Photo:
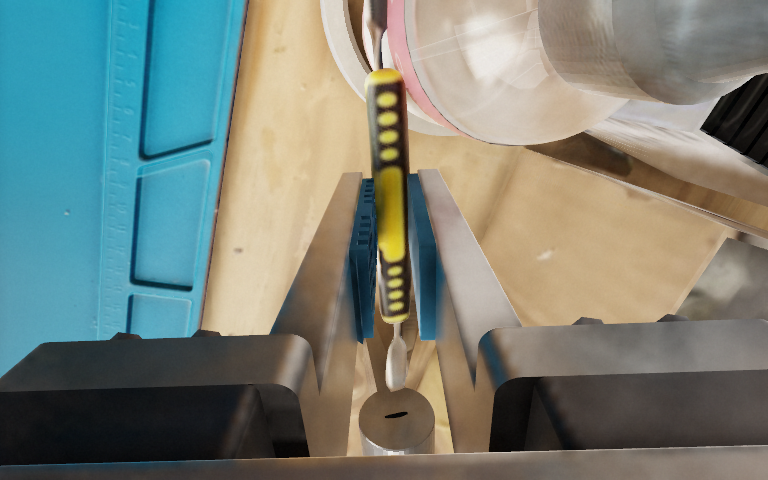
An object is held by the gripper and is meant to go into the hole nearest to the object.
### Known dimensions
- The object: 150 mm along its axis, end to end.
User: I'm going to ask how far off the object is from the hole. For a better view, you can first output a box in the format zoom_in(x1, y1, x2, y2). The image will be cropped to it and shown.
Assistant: zoom_in(360, 330, 470, 440)
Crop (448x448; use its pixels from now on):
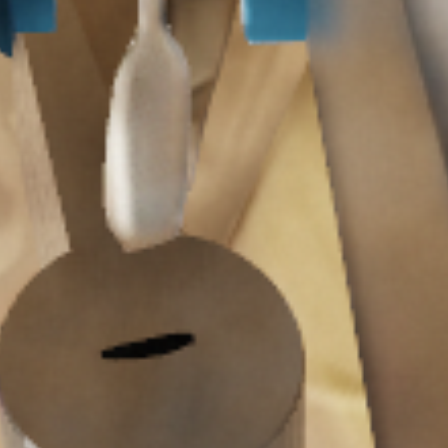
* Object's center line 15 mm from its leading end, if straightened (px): (143,124)
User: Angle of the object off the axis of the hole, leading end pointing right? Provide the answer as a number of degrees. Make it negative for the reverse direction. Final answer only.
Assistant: -0.4
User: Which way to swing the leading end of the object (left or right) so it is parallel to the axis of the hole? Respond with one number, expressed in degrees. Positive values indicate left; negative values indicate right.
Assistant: -0.4
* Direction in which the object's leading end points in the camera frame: [0.04, 0.88, 0.47]
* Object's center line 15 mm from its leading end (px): (145,129)
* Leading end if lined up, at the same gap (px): (145,287)
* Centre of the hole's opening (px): (148,348)
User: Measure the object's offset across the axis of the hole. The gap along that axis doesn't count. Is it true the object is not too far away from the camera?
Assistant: No
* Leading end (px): (149,244)
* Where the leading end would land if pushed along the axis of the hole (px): (152,304)
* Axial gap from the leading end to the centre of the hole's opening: 8 mm
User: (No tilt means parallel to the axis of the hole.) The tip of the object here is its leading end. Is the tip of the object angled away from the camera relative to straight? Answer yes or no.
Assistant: yes
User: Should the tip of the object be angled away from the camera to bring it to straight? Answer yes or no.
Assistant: no
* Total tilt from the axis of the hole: 2.8 deg
